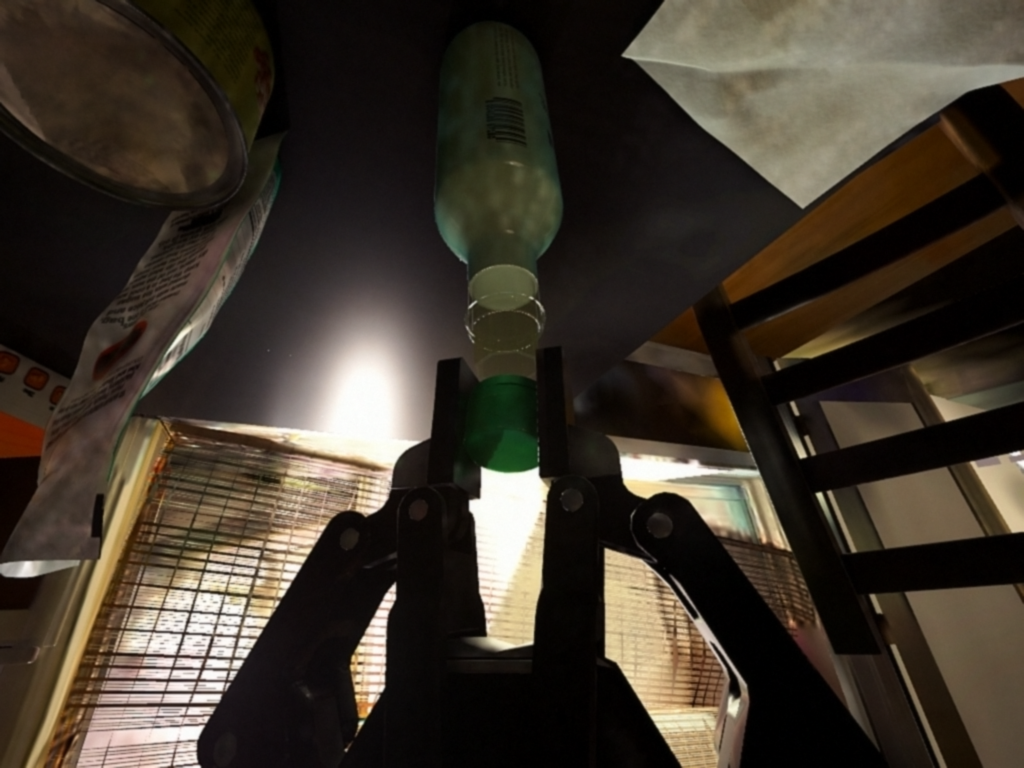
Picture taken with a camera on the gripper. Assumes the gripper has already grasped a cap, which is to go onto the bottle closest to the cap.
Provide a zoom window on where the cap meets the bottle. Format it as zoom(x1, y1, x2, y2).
zoom(420, 340, 610, 530)
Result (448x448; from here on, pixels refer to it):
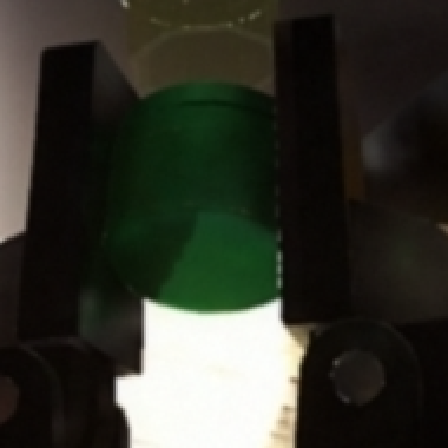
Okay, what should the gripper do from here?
Tilt the cap's tail end 6° right and 13° farther from the camera, pivoting on its leading end. Move the cap 6.5 mm closer to the camera. Then guide it straight on.
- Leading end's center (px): (213, 144)
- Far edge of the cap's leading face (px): (214, 200)
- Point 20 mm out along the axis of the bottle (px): (216, 211)
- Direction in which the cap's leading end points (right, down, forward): [0.05, -0.75, 0.65]
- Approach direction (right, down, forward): [-0.05, -0.88, 0.47]
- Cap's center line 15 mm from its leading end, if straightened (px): (219, 253)
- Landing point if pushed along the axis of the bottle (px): (210, 91)
